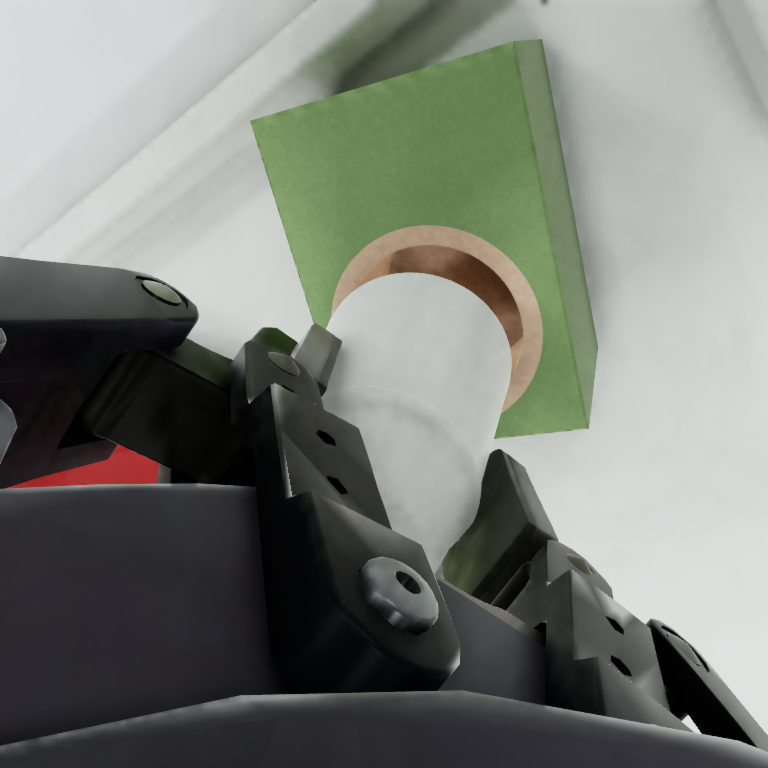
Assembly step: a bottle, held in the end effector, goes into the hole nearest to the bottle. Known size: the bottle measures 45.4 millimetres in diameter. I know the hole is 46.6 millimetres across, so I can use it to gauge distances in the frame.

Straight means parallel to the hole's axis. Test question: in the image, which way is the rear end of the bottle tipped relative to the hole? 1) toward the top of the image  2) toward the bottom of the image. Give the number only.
2
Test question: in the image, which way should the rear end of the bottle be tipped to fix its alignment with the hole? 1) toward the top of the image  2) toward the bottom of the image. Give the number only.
1
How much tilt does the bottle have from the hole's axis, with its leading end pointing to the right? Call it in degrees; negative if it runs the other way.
-5
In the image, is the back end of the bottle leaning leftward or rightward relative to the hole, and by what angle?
Rightward, 5°
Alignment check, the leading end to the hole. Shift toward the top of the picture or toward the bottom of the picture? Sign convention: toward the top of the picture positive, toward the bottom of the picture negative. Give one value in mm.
0.5
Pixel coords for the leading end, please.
[416, 360]
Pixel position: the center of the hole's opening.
[432, 333]
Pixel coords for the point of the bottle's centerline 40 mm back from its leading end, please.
[383, 455]
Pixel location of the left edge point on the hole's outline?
[348, 324]
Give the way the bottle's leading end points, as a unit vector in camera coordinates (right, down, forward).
[0.20, -0.49, 0.85]
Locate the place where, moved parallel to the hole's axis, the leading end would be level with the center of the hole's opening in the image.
[433, 334]
